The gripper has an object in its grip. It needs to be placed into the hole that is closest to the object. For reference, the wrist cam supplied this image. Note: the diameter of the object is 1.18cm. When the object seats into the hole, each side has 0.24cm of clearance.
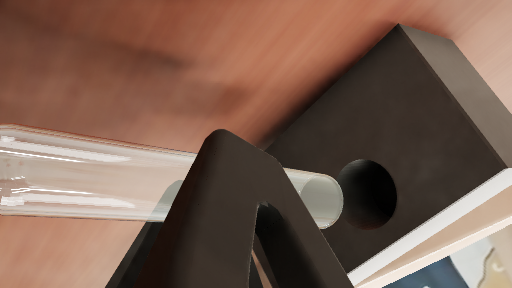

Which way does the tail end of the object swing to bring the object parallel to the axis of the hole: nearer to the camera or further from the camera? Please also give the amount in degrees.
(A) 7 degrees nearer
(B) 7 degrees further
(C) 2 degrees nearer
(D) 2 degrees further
D
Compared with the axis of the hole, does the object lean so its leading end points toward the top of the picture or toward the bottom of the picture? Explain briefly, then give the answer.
Leading end at (320, 201)
50 mm back along its center line: (130, 181)
If it were straight, that would be at (126, 236)
The difference has a component of 53.5 px toward the top of the picture
At about 6.86 px/mm, that's 53.5 / 6.86 = 7.8 mm
Its tail end leans asin(7.8 / 50) = 9° that way, so its leading end points toward the bottom of the picture
=> Down
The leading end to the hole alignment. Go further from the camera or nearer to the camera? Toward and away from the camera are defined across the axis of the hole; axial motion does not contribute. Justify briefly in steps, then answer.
Leading end at (320, 201), hole at (364, 194)
Gap along the axis ≈ 15.4 mm
Pushed straight in, it lands at (356, 194)
Its miss has a component of 7.1 px further from the camera
Scale that way ≈ 3.71 px/mm
Offset = 7.1 / 3.71 = 1.9 mm
=> Nearer
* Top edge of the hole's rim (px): (357, 160)
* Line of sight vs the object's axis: 34 degrees
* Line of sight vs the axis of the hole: 30 degrees
